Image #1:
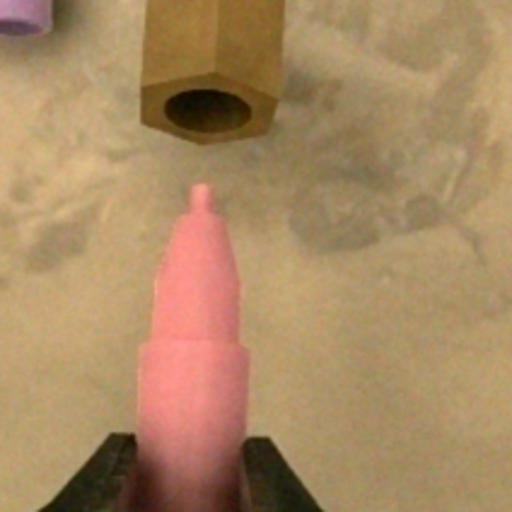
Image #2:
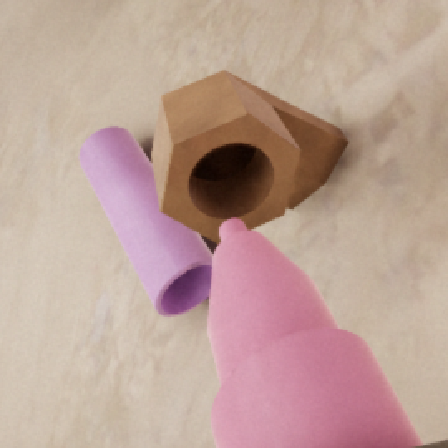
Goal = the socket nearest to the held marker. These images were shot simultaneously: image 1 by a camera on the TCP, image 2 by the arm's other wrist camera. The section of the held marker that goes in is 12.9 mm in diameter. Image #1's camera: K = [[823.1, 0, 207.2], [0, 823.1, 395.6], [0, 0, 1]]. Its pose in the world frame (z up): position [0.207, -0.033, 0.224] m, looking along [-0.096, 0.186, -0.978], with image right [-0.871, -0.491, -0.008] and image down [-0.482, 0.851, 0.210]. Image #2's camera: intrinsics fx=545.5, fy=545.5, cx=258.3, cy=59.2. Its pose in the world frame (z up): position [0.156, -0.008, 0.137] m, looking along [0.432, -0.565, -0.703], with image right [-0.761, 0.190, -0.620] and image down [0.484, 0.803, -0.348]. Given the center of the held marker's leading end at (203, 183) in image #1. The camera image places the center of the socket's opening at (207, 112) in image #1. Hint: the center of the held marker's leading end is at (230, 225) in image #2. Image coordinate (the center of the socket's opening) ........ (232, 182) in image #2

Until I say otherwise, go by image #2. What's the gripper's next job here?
Move the held marker 2.9 mm right and 3.9 mm away from the camera. Then push it straight in.
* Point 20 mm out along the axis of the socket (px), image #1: (202, 211)
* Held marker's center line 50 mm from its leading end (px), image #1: (190, 455)
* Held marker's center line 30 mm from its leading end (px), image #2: (293, 388)
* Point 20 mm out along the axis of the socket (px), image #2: (258, 249)
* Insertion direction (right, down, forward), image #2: [-0.26, -0.35, 0.90]
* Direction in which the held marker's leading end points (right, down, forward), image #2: [-0.29, -0.36, 0.89]
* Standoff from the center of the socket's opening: 16.7 mm
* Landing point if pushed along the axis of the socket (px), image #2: (212, 171)
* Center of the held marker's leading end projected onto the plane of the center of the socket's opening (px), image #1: (207, 99)
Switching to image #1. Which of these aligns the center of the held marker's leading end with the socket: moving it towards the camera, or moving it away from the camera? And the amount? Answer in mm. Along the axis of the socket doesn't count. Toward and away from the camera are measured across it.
Away, 4.8 mm
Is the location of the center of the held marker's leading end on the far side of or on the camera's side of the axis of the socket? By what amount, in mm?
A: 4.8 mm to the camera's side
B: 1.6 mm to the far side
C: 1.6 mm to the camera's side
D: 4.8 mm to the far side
A
